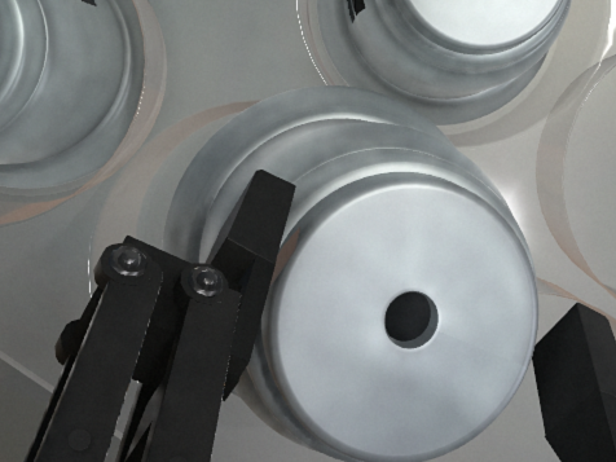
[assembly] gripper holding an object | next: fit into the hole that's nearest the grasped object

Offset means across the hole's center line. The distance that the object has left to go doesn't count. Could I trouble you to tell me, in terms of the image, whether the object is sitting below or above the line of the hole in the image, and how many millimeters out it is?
Above, 8.3 mm
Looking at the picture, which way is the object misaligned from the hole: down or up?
Up
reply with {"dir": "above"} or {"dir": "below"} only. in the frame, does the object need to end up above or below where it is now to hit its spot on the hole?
{"dir": "below"}
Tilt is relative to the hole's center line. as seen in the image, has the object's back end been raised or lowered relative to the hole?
it's been raised.
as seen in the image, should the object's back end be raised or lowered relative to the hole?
it should be lowered.
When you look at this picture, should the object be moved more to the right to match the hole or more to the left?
left
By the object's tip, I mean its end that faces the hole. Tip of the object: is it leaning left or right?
Left.
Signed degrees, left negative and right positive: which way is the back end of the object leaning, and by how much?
+10°
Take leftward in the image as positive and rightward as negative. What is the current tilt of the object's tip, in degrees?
10°
